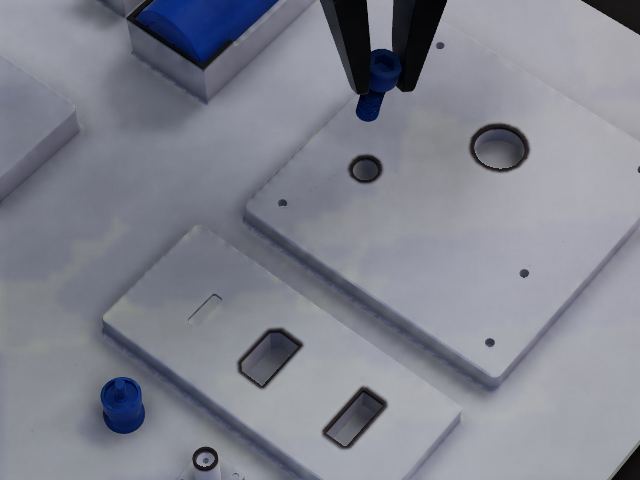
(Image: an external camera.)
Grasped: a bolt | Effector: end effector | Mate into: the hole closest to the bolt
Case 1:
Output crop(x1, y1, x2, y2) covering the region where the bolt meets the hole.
crop(280, 20, 470, 210)
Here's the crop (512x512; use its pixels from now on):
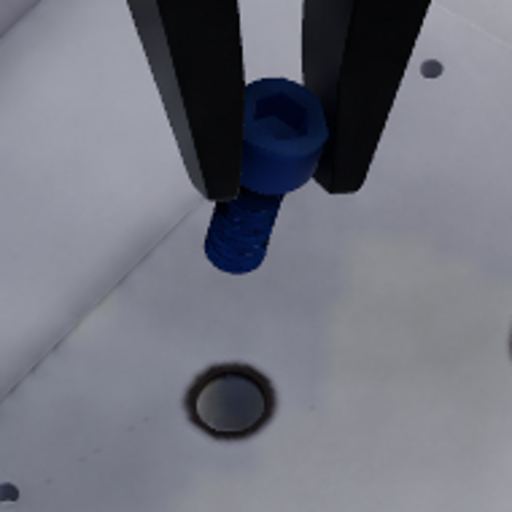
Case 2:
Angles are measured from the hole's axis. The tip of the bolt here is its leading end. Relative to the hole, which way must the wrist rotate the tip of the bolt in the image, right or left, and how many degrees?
Right, 11.0 degrees
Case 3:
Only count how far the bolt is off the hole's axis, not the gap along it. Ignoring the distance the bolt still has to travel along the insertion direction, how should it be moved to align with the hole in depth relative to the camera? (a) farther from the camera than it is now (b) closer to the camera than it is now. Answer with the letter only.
b
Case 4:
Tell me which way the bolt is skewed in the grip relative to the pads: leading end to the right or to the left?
Left
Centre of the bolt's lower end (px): (233, 252)
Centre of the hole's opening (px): (230, 401)
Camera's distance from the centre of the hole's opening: 67.5 cm
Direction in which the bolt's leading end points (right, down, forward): [-0.18, 0.54, 0.82]
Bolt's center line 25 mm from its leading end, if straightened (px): (236, 130)
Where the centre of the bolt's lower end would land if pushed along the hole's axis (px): (230, 391)
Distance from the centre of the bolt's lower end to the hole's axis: 1.6 mm
